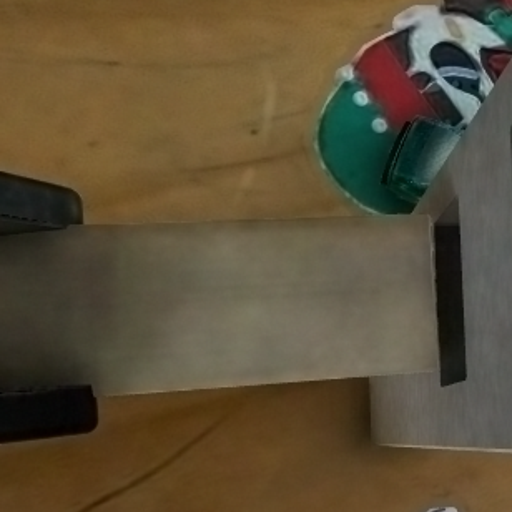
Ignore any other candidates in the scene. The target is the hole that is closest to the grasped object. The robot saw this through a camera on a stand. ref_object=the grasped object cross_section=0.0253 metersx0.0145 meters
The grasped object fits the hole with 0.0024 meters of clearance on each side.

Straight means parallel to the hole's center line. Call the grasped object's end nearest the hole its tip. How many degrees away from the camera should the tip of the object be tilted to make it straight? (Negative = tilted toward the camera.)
7°
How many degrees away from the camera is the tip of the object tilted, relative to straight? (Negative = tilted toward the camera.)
-7°
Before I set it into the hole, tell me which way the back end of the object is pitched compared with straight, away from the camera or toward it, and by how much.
Away from the camera by 7°
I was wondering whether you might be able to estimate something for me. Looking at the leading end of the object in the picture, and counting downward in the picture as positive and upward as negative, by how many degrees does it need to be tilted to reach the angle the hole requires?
+3°
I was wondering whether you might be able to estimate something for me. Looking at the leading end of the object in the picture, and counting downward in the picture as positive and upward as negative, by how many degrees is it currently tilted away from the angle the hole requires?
-3°
